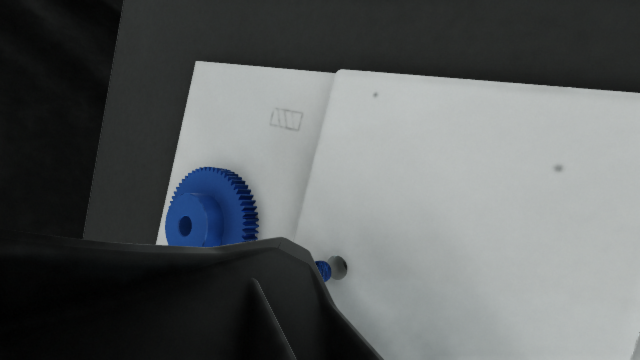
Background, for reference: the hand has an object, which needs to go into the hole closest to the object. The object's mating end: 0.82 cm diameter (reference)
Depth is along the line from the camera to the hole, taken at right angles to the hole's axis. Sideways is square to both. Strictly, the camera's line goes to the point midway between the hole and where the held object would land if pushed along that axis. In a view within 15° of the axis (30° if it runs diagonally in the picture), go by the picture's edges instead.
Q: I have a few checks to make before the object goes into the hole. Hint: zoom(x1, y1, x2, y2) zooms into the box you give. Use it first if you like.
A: zoom(280, 220, 380, 320)
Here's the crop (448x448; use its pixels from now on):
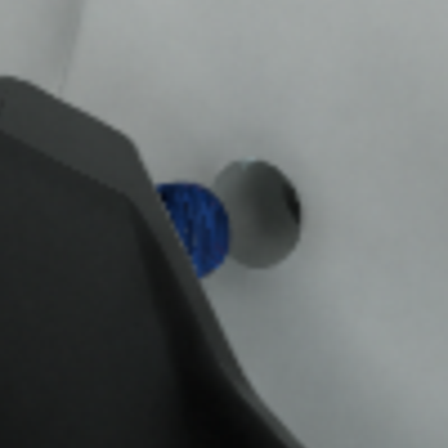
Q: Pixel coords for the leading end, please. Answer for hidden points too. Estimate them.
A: (187, 230)
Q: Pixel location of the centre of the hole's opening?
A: (252, 213)
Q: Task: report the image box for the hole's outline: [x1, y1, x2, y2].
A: [207, 159, 299, 267]
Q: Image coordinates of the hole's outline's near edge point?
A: (297, 199)
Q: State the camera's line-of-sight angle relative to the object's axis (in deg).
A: 29
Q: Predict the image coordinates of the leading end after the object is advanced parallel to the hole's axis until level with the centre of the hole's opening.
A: (217, 220)
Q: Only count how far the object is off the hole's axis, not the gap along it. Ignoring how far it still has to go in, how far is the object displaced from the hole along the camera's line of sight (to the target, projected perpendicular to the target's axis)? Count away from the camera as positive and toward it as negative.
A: +3.6 mm
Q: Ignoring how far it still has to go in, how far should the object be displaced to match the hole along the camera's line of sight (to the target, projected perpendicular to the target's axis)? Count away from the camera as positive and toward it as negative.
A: -3.6 mm
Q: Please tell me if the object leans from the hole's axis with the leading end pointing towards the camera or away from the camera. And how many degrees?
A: 5 deg away
